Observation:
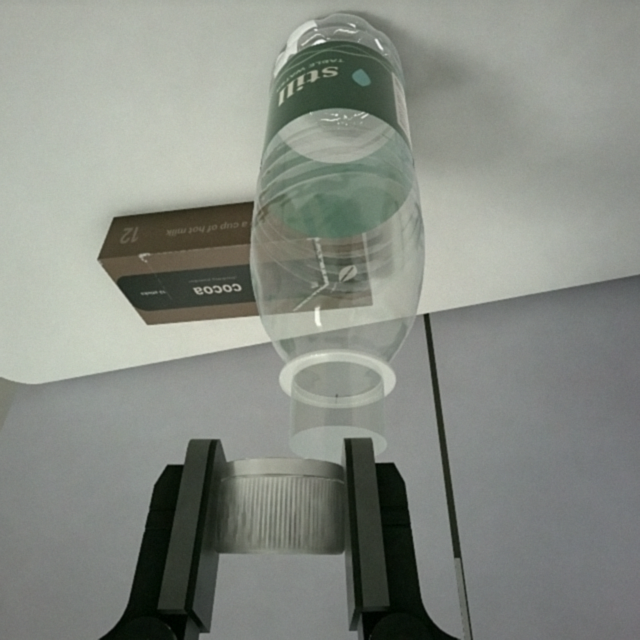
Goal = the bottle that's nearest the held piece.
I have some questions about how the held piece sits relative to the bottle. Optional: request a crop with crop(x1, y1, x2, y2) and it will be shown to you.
crop(110, 250, 500, 640)
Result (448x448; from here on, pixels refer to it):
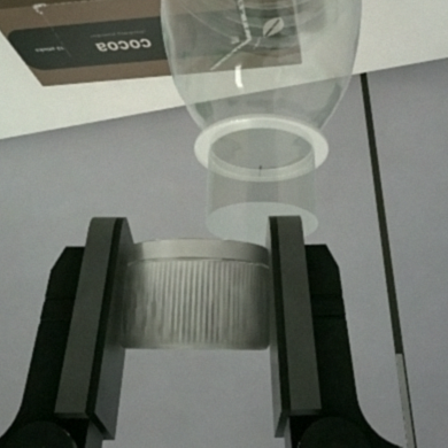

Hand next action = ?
Tilt the held piece's rear end 10 degrees nearer to the camera, pivoting on its leading end. Shift the held piece 14 mm to the right and 1 mm further from the camera. Then slide it straight on.

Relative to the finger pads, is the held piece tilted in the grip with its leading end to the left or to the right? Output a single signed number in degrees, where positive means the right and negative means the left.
1

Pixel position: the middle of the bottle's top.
(261, 225)

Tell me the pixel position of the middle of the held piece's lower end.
(199, 249)

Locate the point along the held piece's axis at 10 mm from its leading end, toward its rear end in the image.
(197, 298)

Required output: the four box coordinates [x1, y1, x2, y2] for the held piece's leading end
[129, 237, 268, 260]

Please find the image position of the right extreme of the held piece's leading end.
(268, 250)

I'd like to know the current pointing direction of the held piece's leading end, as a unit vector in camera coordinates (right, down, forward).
[0.01, -0.91, 0.42]

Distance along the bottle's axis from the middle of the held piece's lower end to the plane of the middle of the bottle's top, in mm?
6 mm

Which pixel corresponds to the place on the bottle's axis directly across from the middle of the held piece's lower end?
(261, 252)

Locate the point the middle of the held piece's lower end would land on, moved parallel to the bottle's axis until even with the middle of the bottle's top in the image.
(200, 222)
